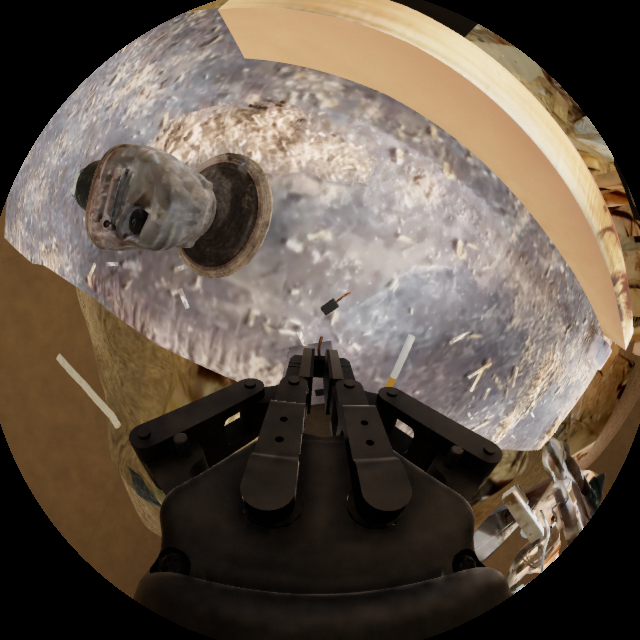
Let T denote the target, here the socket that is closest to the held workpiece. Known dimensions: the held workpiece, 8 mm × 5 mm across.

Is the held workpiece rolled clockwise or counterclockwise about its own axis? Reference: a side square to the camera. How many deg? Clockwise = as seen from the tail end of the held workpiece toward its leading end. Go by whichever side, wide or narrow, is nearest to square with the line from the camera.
Can't tell exactly from this view: probably between 8 degrees clockwise and 23 degrees counterclockwise. I'd look again from closer, or from another side.
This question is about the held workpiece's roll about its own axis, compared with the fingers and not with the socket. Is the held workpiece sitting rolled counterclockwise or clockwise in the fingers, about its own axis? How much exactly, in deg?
Hard to tell from this view: somewhere between 24 degrees clockwise and 7 degrees counterclockwise. I'd look again from closer, or from another side.
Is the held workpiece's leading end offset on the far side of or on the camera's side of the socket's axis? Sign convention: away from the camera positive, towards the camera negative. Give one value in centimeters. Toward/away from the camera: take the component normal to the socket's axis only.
+0.30
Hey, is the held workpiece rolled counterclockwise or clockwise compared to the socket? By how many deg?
Can't tell exactly from this view: somewhere between 22 degrees clockwise and 9 degrees counterclockwise. I'd look again from closer, or from another side.
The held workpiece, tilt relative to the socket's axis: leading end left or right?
left
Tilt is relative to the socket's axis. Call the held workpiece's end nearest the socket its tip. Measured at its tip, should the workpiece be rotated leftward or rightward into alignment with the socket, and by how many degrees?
Rightward, 15°
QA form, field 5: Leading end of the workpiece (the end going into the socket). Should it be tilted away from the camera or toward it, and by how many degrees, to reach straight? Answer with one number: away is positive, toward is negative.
-5°
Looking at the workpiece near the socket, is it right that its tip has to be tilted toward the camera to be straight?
Yes
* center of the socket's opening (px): [321, 392]
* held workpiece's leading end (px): [317, 375]
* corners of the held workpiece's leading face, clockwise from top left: [311, 372], [324, 373], [324, 378], [311, 377]
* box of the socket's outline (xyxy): [314, 387, 328, 396]
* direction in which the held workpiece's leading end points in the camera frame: [-0.08, 0.90, 0.43]
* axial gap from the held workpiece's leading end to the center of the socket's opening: 1.21 cm
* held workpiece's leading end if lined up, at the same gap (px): [317, 378]
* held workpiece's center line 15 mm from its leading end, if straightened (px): [313, 356]
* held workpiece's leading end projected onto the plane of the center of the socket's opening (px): [321, 389]
